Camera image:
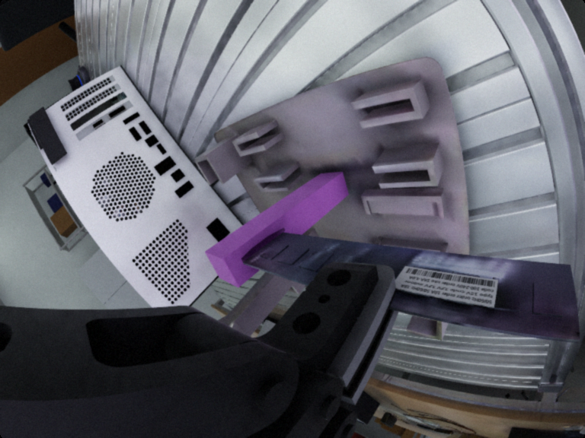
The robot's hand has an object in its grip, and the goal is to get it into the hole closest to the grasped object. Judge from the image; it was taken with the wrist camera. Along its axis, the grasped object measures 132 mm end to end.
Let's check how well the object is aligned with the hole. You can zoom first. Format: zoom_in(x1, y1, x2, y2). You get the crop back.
zoom_in(160, 60, 490, 390)
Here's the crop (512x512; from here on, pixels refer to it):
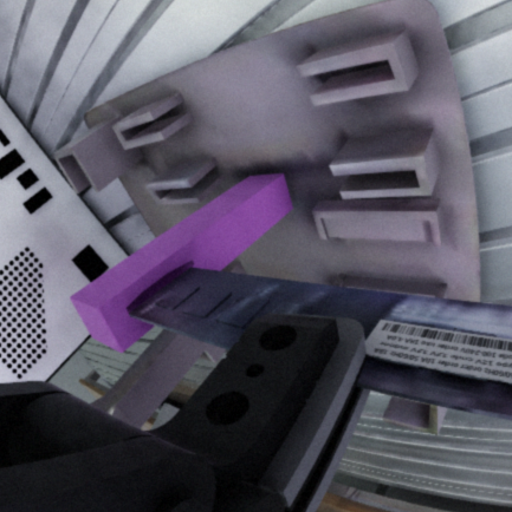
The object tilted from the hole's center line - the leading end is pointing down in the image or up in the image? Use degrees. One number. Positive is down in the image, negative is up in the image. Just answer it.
0
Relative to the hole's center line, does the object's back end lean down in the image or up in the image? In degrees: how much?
0 deg
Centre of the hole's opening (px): (162, 285)
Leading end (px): (161, 290)
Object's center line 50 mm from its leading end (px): (285, 318)
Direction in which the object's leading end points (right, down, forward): [-0.69, -0.06, 0.72]
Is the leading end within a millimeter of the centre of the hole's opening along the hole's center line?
Yes
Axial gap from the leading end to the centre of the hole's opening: 0.2 mm
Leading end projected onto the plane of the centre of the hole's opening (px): (161, 290)
